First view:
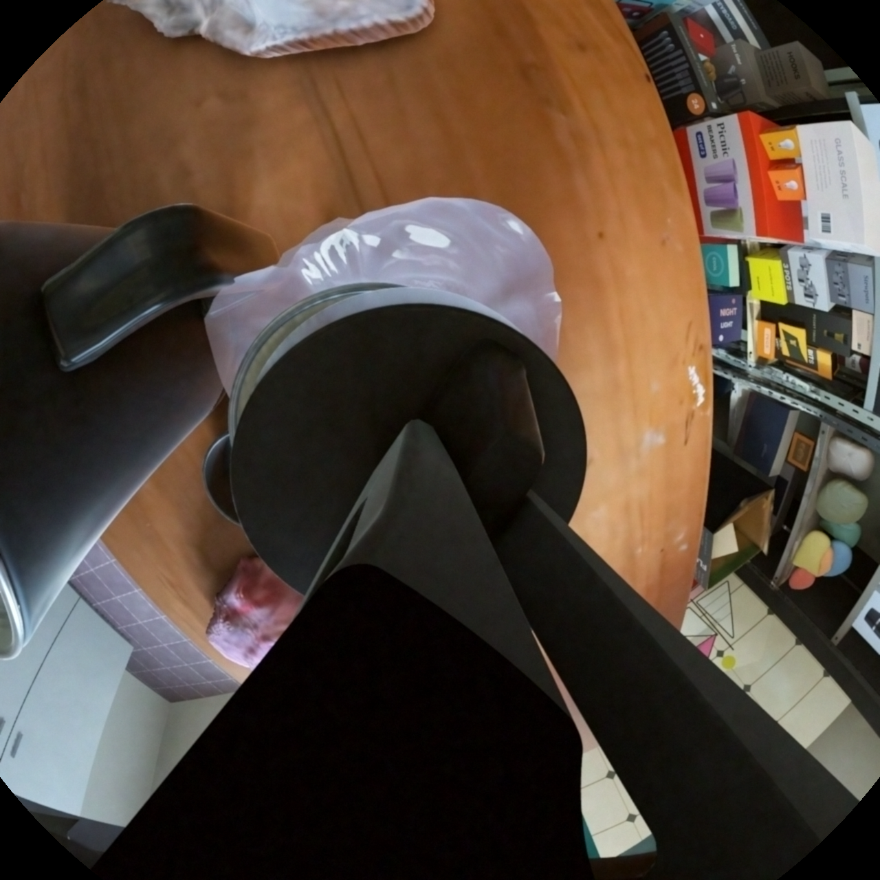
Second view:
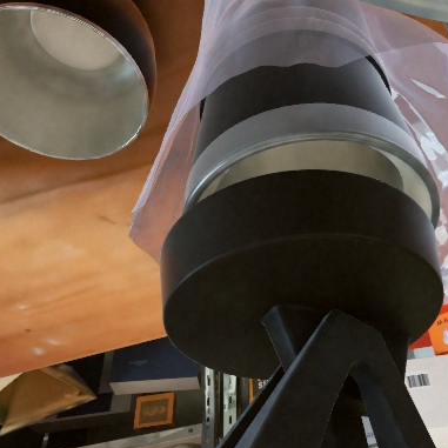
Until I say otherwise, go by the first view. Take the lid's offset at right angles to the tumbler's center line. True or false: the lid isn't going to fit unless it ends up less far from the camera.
True

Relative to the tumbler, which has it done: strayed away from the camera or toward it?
away

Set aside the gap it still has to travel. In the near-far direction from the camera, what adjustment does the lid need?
Move it nearer the camera.

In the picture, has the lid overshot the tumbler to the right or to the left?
It has overshot to the right.
